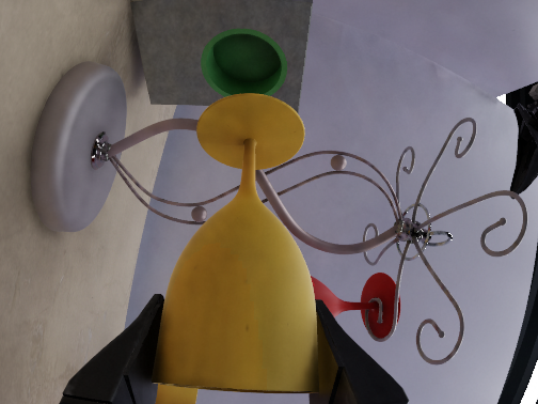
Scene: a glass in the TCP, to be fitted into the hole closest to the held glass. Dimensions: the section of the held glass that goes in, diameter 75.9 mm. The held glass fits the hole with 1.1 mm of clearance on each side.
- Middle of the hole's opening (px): (243, 67)
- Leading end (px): (250, 133)
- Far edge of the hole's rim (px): (236, 96)
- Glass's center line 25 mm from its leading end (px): (248, 160)
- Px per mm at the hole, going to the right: 1.0
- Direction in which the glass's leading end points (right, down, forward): [0.05, -0.91, 0.40]
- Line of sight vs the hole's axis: 29 degrees
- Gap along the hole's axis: 132.9 mm
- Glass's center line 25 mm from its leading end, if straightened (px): (246, 157)
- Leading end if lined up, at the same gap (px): (218, 149)
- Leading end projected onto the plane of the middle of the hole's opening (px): (267, 54)
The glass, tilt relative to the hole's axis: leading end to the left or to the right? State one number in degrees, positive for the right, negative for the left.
-6
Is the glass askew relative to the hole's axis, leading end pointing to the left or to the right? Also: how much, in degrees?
6 degrees left
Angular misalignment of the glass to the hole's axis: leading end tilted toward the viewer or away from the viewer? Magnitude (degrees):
5 degrees toward
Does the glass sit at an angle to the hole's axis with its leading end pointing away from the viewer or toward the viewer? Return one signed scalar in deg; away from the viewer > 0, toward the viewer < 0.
-5
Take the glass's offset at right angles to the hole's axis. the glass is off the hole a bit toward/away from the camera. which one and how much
toward, 22.3 mm
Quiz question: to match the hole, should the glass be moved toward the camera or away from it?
Away from it
